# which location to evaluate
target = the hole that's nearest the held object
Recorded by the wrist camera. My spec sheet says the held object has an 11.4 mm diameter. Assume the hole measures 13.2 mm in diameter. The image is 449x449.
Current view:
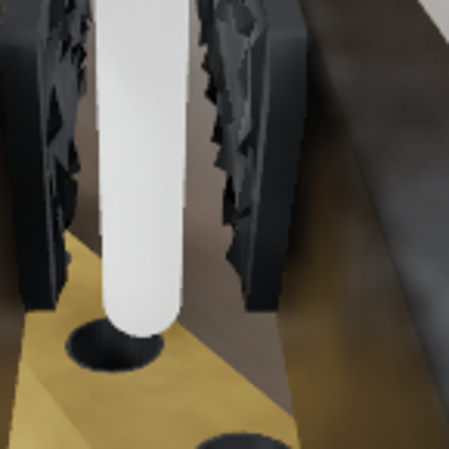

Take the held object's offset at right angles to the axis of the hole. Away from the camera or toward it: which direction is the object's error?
Away from the camera.
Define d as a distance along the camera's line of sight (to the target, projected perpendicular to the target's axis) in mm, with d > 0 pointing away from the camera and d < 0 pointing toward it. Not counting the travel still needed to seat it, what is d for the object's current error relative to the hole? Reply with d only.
2
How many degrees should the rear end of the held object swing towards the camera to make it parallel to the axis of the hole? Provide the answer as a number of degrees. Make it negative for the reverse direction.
-25
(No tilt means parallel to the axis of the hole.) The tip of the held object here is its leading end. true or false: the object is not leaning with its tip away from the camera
false
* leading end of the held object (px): (142, 303)
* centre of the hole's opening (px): (114, 343)
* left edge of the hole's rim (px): (69, 344)
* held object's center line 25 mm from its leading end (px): (141, 179)
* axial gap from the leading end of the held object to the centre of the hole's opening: 5 mm
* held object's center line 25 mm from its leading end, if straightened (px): (139, 136)
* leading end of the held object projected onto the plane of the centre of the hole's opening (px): (142, 334)
